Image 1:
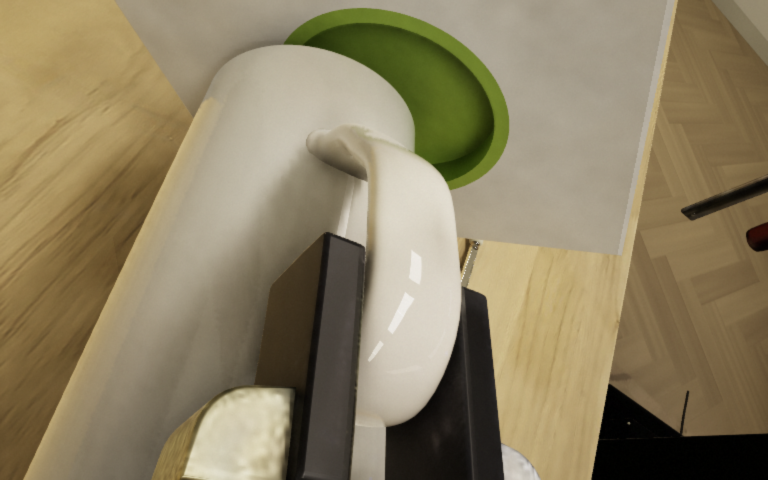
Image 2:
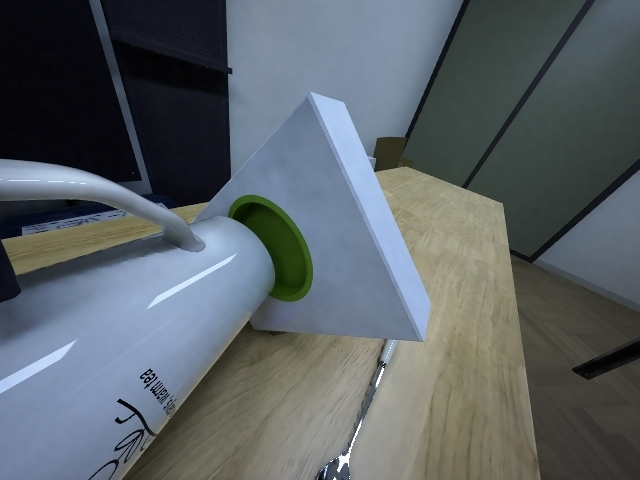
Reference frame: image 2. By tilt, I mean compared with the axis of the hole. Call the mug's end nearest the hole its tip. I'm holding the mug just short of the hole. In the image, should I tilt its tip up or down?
Down
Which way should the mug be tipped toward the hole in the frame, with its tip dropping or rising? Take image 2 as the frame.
dropping
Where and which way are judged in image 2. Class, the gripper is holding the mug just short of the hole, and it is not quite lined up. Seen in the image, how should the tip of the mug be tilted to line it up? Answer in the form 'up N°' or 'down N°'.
down 5°
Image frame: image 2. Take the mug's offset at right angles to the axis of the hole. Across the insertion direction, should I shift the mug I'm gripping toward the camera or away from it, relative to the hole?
I should shift it toward the camera.
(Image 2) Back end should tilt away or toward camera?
away
